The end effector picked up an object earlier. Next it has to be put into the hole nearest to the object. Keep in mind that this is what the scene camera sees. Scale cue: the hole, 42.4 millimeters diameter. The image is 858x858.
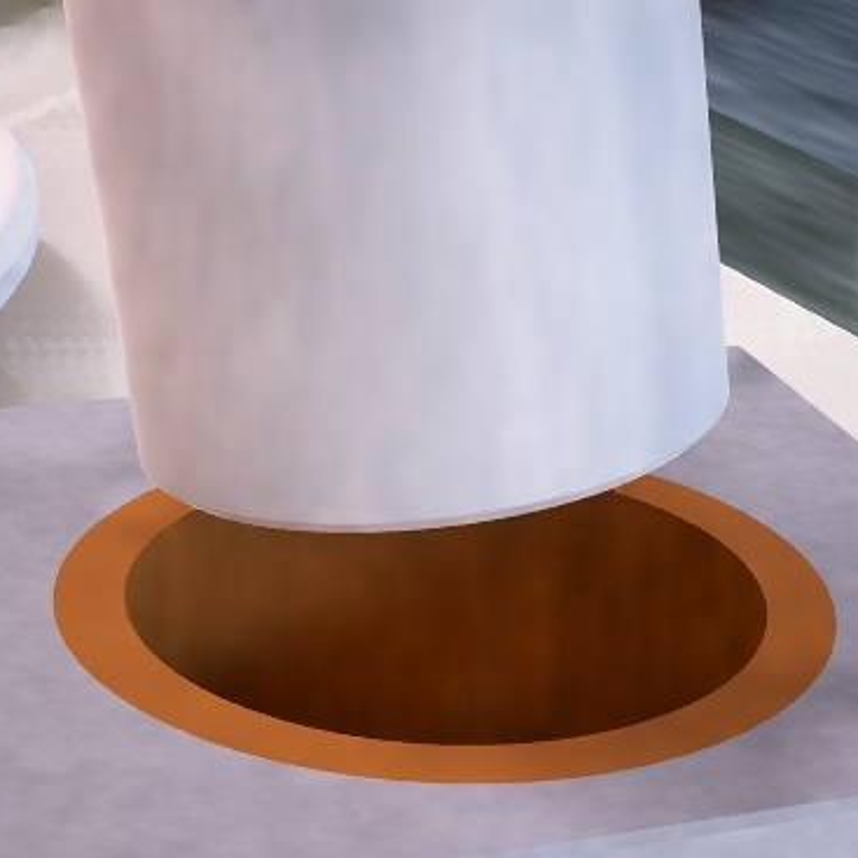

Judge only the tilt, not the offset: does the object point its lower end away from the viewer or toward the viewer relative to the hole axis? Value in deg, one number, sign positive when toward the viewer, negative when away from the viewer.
+3

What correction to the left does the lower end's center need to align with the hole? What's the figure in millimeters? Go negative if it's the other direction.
-1

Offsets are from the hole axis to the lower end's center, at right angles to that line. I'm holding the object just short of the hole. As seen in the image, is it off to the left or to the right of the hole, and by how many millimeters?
To the left, 1 mm

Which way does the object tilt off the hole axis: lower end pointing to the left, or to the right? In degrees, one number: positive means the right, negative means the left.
+9

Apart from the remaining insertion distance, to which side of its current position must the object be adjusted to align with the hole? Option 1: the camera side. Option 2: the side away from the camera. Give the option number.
1

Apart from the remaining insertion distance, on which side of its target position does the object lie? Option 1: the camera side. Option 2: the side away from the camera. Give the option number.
2
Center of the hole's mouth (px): (448,589)
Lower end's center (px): (436,430)
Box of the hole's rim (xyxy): [125, 465, 764, 745]
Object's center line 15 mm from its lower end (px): (409,206)
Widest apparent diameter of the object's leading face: 588 px
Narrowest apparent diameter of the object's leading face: 191 px
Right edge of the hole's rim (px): (766,602)
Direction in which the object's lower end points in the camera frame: [0.10, 0.93, 0.35]
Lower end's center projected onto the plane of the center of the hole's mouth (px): (430,581)
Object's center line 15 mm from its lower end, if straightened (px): (445,208)
